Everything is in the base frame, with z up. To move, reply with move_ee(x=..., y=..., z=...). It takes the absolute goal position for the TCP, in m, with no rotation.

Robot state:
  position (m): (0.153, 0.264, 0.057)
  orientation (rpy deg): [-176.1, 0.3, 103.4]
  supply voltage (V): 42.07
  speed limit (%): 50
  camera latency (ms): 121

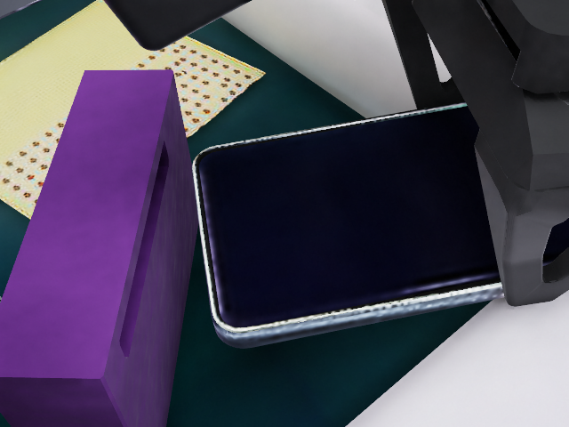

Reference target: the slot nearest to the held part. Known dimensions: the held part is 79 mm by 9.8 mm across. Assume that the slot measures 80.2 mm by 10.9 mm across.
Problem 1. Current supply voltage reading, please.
42.07 V
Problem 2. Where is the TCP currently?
(0.153, 0.264, 0.057)
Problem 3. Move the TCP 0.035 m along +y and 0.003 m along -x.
move_ee(x=0.150, y=0.299, z=0.057)
